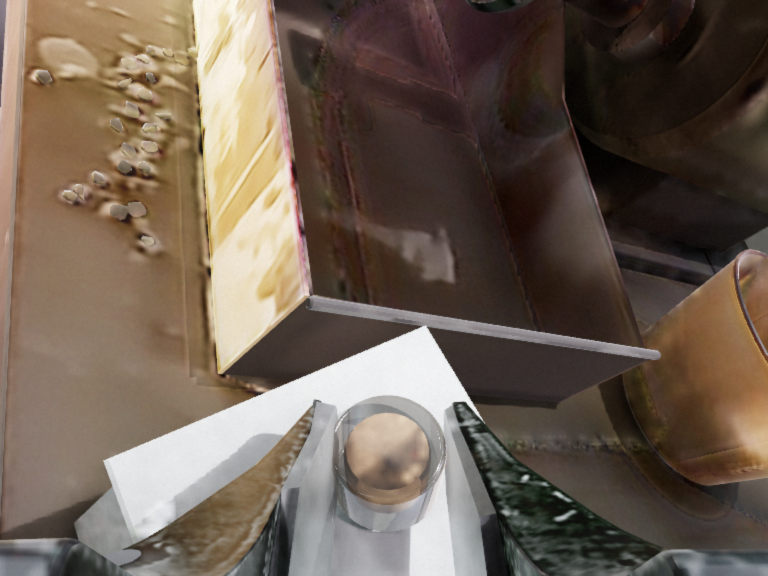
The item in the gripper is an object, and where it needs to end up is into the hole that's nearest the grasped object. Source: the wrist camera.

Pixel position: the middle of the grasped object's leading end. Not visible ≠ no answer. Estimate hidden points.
[386, 477]
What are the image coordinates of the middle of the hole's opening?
[376, 464]
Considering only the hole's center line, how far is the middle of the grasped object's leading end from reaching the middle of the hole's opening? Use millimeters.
3.7 mm
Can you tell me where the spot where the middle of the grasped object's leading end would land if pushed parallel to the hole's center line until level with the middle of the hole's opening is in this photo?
[383, 482]
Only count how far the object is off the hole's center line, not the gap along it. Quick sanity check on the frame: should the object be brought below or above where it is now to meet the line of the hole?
Above
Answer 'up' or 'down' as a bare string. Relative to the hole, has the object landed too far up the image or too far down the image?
down
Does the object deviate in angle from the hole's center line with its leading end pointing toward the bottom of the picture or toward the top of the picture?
Down
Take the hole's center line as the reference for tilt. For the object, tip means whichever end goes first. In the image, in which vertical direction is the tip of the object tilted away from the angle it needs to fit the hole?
Down
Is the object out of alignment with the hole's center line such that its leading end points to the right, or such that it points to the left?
Right
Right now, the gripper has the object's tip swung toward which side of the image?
Right
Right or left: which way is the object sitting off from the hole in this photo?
right
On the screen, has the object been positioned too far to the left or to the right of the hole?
It has been positioned too far to the right.
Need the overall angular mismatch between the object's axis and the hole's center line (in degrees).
13
